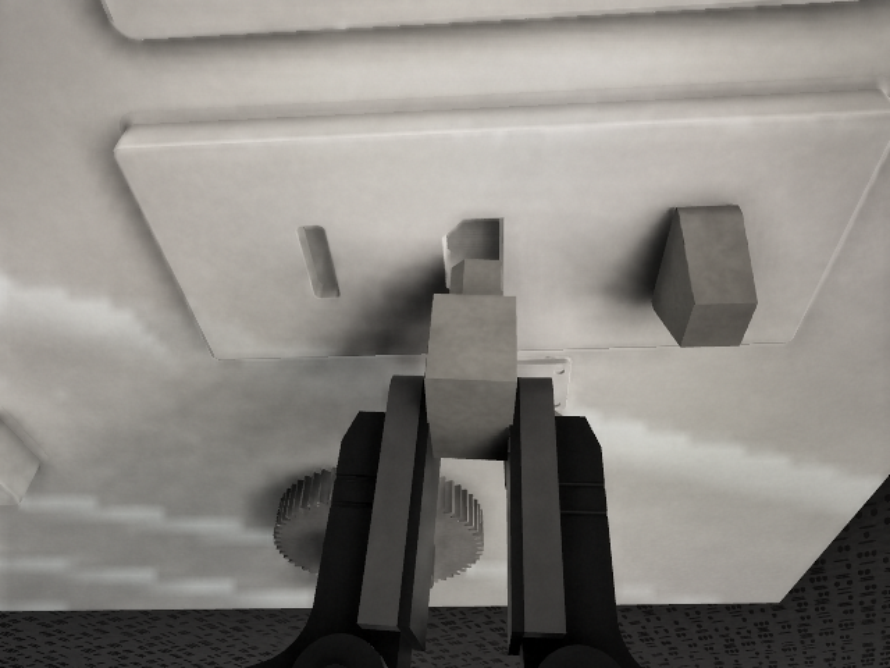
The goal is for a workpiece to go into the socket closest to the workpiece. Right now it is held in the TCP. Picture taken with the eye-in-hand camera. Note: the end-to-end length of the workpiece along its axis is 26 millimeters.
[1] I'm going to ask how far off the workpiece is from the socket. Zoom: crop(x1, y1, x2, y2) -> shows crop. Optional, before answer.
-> crop(240, 180, 610, 550)
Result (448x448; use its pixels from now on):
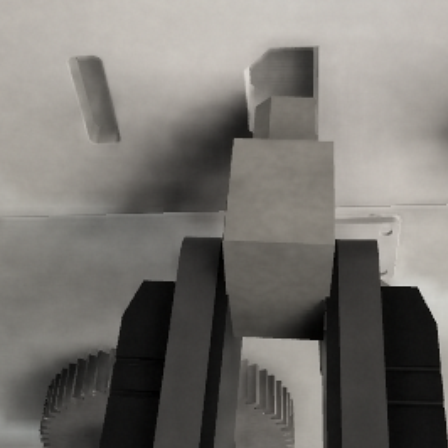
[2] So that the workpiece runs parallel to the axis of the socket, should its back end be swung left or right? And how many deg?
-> right, 3°
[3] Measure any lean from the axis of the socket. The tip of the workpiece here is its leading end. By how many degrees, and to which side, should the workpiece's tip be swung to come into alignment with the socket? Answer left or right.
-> 3 degrees, left
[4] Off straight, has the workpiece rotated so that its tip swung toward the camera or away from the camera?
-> Toward the camera
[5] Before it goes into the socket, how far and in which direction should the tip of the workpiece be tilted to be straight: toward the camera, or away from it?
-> 2° away from the camera
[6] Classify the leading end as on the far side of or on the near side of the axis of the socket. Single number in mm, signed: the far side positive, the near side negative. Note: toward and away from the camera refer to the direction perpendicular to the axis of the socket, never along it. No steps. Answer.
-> 2.2
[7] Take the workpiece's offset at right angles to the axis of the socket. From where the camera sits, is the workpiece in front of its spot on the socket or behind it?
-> behind
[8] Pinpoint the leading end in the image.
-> (284, 139)
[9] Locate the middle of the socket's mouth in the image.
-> (282, 100)
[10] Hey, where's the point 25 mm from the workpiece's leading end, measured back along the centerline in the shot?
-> (277, 288)
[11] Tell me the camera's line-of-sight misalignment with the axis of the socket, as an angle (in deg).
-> 41°
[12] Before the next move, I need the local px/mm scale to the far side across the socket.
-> 5.2
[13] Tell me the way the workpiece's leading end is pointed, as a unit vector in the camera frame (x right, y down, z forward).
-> [0.06, -0.76, 0.65]
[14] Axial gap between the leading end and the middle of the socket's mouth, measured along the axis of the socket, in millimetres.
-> 5.8 mm
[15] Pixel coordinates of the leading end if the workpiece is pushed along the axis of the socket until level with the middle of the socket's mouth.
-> (284, 112)
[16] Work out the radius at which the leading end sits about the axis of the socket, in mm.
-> 2.3 mm
